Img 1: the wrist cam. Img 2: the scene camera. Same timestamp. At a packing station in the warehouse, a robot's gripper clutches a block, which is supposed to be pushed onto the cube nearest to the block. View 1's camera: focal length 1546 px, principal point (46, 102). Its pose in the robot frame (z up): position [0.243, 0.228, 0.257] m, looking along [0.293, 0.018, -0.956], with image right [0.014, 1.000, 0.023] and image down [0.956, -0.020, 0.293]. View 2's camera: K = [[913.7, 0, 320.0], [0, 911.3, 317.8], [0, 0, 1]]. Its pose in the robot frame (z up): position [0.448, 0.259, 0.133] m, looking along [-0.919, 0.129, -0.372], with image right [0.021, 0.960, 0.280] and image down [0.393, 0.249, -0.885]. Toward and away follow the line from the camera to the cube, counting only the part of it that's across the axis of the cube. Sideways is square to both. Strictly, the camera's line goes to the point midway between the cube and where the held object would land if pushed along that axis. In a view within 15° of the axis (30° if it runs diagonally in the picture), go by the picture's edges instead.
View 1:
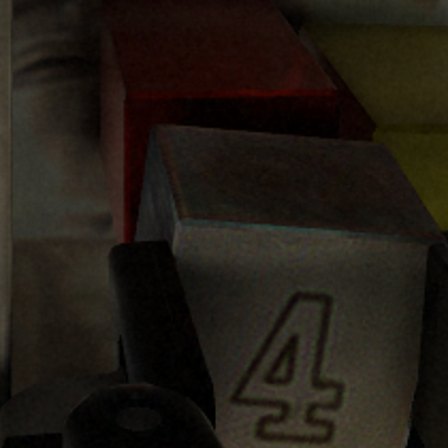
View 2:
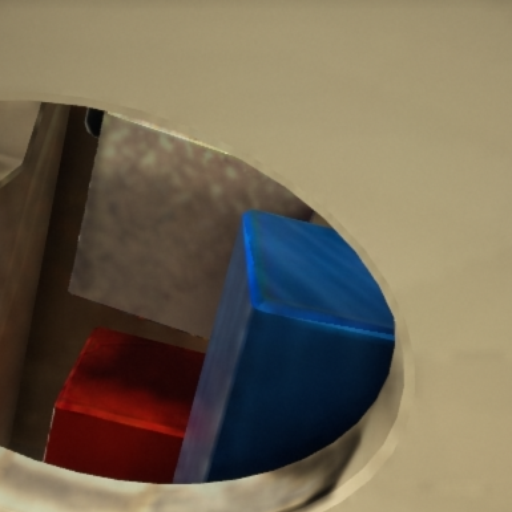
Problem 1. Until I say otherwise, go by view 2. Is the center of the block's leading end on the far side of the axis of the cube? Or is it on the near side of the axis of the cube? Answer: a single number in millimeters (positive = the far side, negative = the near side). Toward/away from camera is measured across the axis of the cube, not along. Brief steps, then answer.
View 2: leading end at (189, 288), cube at (164, 381)
View 1: leading end at (251, 240), cube at (231, 193)
Let g be the gap along the axis, d the offset away from view 2's camera, and s the offset to the right in view 2
s ≈ 0.3 mm
In view 2 it looks 14.7 mm out along the axis: 0.88 g + 0.47 d = 14.7
In view 1 it looks 6.2 mm out along the axis: 0.37 g - 0.87 d + 0.32 s = 6.2
Solving: g = 16.7 mm, d = 0.1 mm
=> +0.1

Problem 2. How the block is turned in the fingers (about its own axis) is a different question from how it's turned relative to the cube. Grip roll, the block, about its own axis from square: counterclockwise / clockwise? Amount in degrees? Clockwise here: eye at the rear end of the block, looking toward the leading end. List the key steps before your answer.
Across its leading end, its midline runs from (99, 258) to (279, 318)
Square in the fingers, that would run from (95, 263) to (280, 313)
So it's rolled about 8° clockwise
=> clockwise, 8 deg

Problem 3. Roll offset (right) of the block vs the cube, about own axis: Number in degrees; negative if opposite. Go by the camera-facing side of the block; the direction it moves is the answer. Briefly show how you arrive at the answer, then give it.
Across its leading end, its midline runs from (99, 258) to (279, 318)
Matched to the cube, that would run from (96, 262) to (280, 313)
So it's rolled about 7° left
=> -7

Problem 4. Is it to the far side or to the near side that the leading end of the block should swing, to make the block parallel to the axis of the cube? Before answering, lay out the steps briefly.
If it were straight, the block would be seen about 68° from end-on
It's seen about 64° from end-on
Its rear end leans 68 - 64 = 4° to the near side, so its leading end points to the far side
=> near side
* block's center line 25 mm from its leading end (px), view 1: (289, 340)
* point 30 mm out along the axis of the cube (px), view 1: (266, 284)
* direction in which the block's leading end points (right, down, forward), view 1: [-0.04, -0.36, 0.93]
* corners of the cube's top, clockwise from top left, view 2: (94, 323), (255, 363), (247, 448), (52, 402)
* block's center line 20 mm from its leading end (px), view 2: (222, 169)
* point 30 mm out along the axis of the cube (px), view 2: (208, 208)
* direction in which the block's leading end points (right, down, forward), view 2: [-0.30, 0.85, 0.43]
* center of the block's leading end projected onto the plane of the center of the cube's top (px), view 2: (166, 381)
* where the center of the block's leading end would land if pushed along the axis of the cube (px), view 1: (233, 193)
